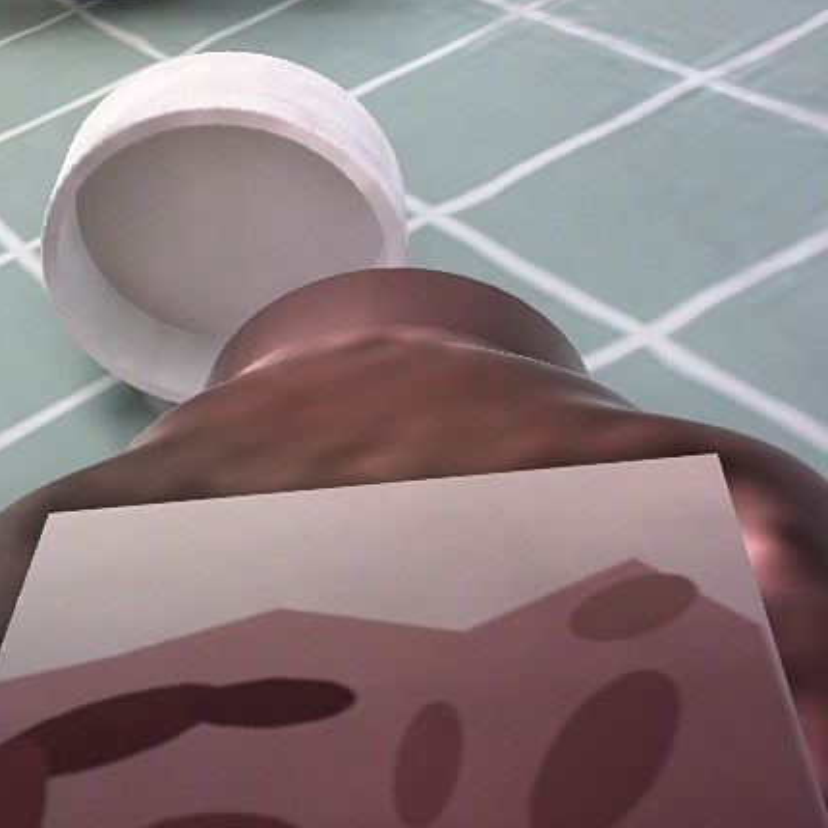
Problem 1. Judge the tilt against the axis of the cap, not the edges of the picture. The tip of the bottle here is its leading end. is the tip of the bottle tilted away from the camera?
yes
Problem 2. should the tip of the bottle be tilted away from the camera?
no
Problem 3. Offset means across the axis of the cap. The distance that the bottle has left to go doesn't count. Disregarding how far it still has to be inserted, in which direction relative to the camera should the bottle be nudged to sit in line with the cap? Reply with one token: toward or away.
away
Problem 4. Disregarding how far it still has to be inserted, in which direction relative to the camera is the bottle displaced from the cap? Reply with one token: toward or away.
toward
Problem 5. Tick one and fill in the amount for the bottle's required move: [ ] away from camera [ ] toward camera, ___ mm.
Away from camera, 2 mm
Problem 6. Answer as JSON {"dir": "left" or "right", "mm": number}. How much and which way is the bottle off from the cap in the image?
{"dir": "right", "mm": 19}
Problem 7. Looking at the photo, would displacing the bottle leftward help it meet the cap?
Yes
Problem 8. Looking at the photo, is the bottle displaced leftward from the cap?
No
